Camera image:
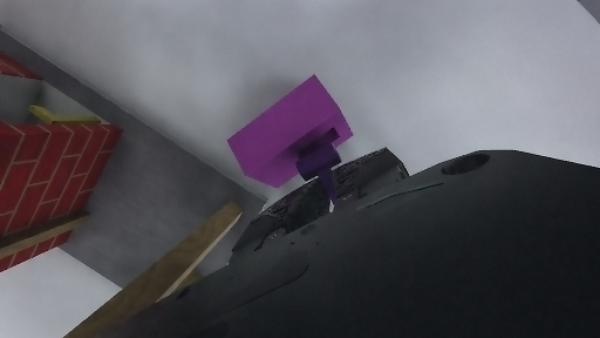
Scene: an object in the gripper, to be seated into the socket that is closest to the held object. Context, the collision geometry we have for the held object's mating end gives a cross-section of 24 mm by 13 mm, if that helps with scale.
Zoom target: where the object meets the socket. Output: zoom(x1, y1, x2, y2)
zoom(250, 70, 370, 190)
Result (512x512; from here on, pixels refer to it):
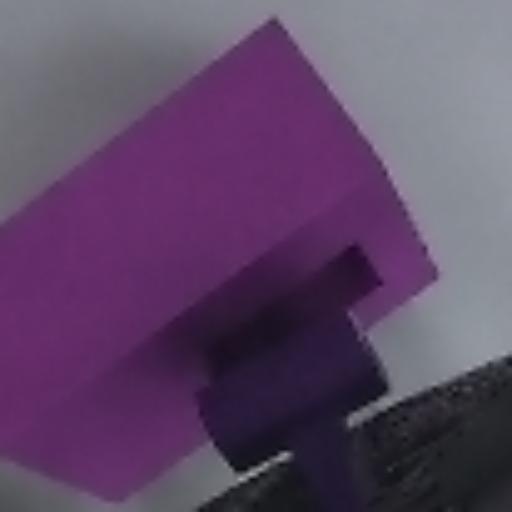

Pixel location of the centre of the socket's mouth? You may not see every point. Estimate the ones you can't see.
(288, 322)

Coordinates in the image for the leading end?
(271, 350)

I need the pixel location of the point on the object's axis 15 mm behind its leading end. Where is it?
(323, 446)

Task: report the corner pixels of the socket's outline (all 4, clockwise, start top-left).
(186, 363), (357, 240), (384, 283), (227, 394)

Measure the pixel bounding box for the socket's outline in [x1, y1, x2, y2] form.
[186, 240, 384, 394]

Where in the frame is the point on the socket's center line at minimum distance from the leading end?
(306, 348)

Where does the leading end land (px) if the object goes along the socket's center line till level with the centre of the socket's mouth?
(253, 322)

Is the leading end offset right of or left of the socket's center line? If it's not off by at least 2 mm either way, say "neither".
Left

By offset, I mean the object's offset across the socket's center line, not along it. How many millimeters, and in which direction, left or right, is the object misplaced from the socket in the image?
4 mm, left

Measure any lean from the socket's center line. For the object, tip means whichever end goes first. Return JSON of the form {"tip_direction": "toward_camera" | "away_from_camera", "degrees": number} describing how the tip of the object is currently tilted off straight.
{"tip_direction": "toward_camera", "degrees": 17.7}

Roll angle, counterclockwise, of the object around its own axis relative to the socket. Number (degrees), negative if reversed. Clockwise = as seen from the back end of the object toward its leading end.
1.7

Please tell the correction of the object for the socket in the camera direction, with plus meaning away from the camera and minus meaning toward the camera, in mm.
+7 mm

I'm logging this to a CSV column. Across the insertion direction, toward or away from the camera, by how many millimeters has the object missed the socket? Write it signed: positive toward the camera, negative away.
7
